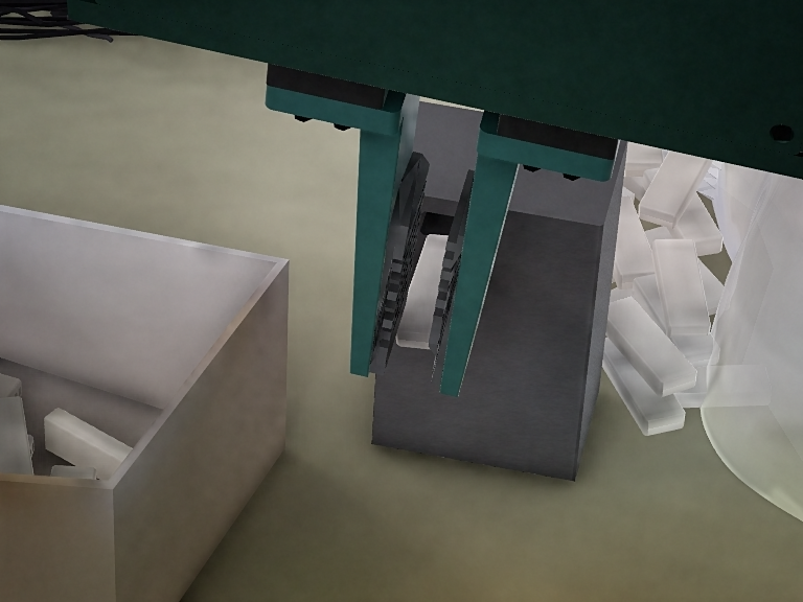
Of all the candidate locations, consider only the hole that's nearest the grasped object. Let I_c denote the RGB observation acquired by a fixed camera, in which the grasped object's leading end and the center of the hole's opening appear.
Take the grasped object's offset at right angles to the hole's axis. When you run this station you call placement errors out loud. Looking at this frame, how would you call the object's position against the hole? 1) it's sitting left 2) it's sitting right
2
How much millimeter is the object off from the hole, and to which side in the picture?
2.4 mm to the right
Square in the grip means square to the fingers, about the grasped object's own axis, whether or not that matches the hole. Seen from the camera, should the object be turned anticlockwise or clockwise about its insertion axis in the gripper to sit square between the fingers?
Clockwise
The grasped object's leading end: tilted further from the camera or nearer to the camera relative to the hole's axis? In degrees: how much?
nearer, 5.6°
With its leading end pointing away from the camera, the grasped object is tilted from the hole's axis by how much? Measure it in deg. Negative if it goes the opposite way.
-5.6
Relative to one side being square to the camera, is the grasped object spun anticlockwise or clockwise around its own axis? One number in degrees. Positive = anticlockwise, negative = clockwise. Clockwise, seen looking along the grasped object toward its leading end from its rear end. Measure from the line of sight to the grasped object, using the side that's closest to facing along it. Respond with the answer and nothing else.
17.8
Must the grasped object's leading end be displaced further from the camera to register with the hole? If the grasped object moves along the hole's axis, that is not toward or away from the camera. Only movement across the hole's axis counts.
no
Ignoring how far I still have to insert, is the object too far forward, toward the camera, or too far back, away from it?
It's too far back.
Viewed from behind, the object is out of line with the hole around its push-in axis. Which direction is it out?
Counterclockwise
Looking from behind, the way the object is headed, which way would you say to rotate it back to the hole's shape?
Clockwise.
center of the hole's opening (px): (445, 226)
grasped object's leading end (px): (450, 242)
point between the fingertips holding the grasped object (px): (415, 343)
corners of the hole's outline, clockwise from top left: (421, 210), (471, 219), (469, 242), (419, 234)
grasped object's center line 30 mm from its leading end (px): (420, 334)
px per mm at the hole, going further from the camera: 3.5
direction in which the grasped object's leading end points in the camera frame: [0.23, -0.68, 0.69]
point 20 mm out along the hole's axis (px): (426, 280)
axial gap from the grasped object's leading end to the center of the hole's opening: 0.0013 m
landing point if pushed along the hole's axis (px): (452, 239)
